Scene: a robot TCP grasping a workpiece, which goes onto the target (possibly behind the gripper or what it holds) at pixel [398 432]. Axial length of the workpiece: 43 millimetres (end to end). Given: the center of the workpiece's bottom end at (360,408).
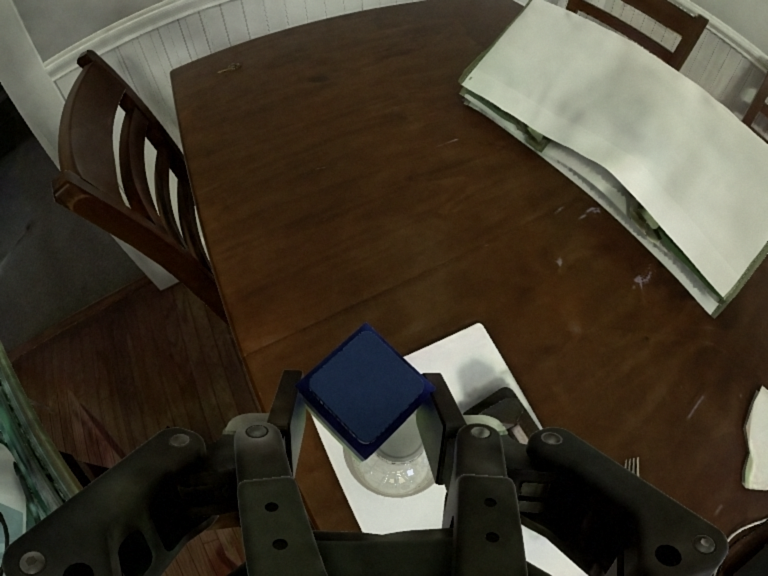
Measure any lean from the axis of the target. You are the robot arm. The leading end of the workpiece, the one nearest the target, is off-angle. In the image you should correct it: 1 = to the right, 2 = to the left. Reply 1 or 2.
1

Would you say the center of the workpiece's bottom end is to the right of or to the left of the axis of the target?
Left

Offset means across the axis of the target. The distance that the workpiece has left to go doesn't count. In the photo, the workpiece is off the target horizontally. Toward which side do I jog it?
The right side

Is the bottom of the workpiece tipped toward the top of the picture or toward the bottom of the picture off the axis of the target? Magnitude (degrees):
2° up

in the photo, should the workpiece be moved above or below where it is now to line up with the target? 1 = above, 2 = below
2

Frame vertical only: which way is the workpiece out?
Toward the top

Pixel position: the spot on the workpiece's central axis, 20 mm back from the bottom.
(362,399)

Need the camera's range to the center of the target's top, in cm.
18.4 cm

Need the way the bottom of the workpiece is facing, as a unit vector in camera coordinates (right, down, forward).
[-0.10, 0.45, 0.88]

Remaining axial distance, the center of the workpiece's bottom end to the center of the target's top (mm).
Unclear when looking along the axis: probably 11 to 30 mm. A side view would help.

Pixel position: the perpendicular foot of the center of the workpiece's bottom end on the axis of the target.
(400,423)

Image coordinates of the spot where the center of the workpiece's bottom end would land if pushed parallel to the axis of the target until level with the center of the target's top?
(364,419)
